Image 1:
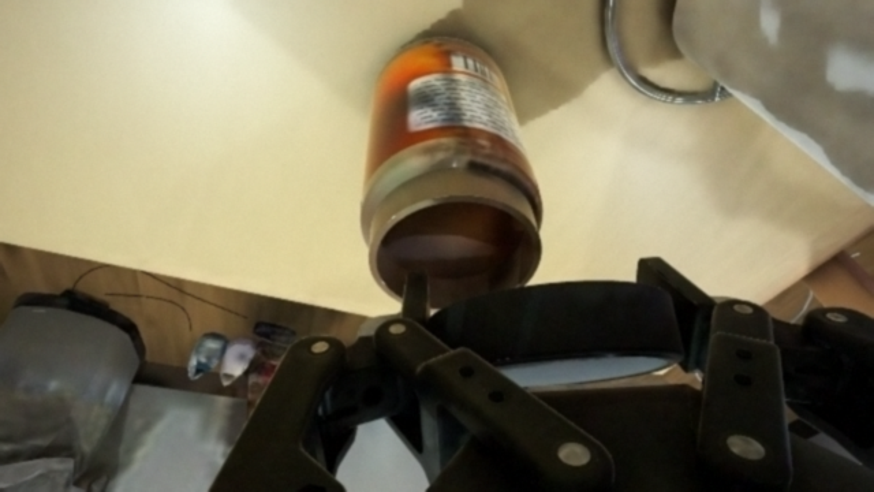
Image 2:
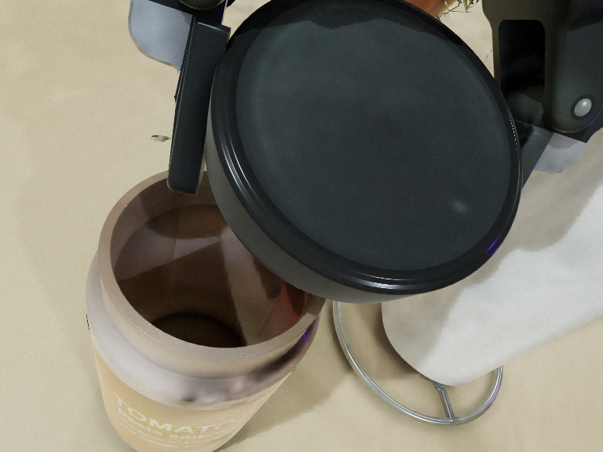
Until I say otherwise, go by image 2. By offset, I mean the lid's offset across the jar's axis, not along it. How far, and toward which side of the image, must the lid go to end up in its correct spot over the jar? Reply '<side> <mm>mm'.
left 21.8mm

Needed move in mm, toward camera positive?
16.3 mm

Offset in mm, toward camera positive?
-16.3 mm

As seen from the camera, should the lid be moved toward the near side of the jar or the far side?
near

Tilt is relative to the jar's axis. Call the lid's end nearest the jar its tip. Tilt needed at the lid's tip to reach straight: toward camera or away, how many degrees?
Toward, 21°
